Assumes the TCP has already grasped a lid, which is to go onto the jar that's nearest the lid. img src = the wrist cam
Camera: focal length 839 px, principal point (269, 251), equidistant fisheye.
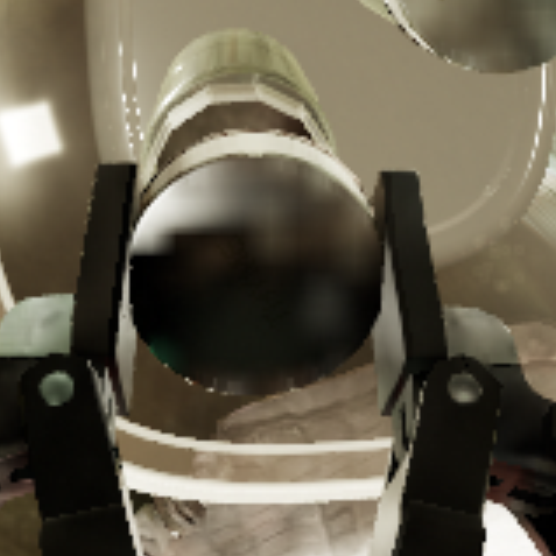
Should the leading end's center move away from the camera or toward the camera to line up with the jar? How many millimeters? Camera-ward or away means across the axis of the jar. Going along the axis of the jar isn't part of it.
Toward, 6.6 mm
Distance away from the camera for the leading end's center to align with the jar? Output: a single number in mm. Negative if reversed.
-6.6
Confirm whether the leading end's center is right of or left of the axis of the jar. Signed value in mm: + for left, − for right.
-1.4
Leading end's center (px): (253, 251)
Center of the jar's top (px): (240, 187)
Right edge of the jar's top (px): (338, 179)
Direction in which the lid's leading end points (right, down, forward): [-0.04, -0.35, 0.93]
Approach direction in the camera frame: [-0.05, -0.38, 0.92]
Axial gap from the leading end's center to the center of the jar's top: 16.7 mm
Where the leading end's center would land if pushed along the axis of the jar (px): (250, 219)
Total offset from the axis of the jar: 6.7 mm
